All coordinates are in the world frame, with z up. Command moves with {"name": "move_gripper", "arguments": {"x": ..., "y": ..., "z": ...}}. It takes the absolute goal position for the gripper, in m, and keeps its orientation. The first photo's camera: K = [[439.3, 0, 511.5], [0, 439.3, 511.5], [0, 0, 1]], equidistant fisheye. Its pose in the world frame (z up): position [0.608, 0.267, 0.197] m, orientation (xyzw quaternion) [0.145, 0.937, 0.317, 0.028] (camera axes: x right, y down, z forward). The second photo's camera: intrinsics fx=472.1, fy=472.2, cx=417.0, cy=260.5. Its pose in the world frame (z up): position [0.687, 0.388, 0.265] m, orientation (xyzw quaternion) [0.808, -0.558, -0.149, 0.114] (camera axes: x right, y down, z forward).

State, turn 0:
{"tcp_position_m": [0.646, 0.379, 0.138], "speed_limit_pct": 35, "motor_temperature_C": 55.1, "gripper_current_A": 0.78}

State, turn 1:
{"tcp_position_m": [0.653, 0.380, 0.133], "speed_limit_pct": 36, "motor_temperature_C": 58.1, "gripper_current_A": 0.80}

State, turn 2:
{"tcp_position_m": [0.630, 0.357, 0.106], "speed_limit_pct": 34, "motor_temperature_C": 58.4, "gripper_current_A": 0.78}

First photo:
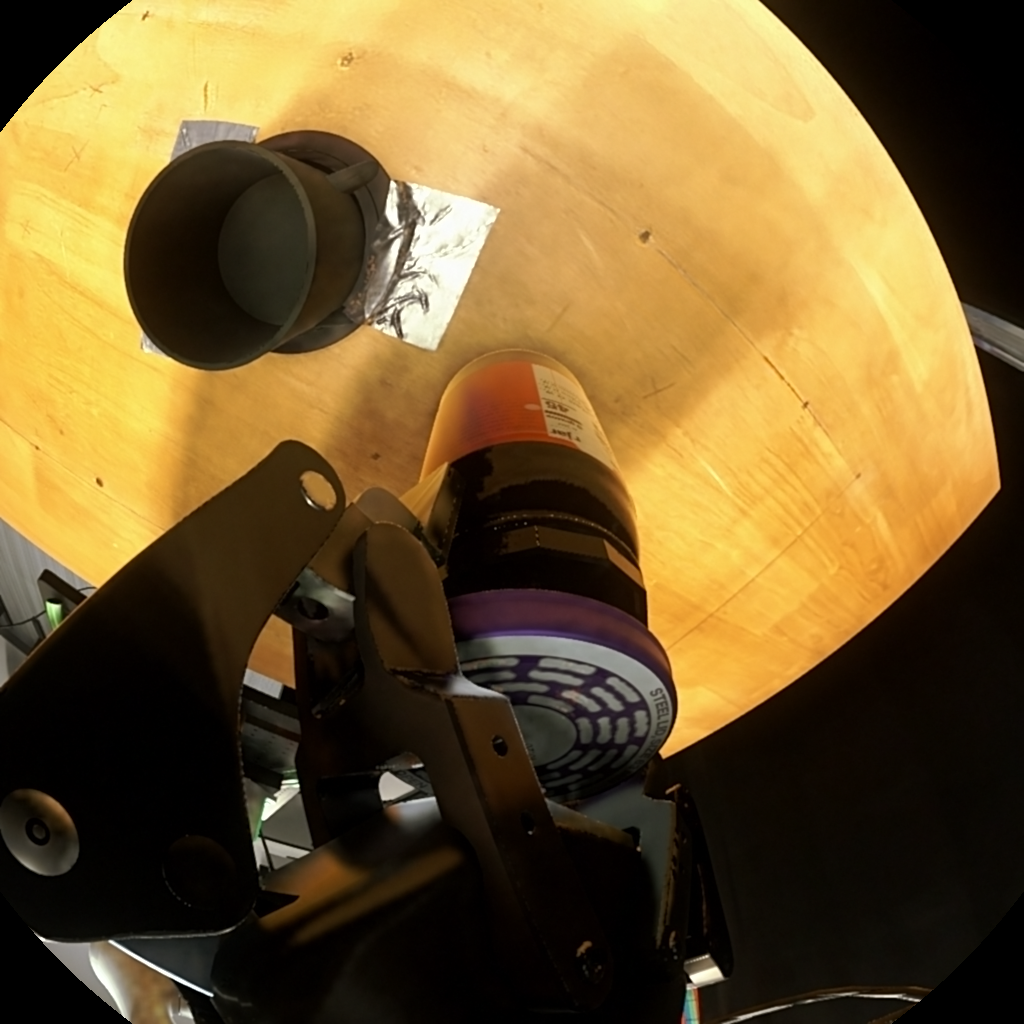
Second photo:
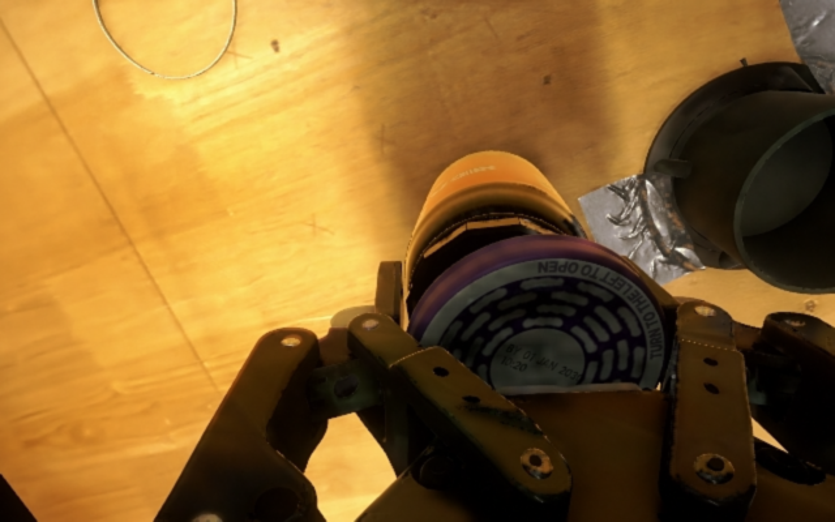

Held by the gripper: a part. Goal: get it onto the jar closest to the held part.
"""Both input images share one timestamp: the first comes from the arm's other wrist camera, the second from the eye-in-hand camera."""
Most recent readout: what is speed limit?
34%
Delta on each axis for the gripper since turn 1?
[-0.023, -0.023, -0.027]
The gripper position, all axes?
[0.630, 0.357, 0.106]
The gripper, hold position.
{"name": "move_gripper", "arguments": {"x": 0.630, "y": 0.357, "z": 0.106}}
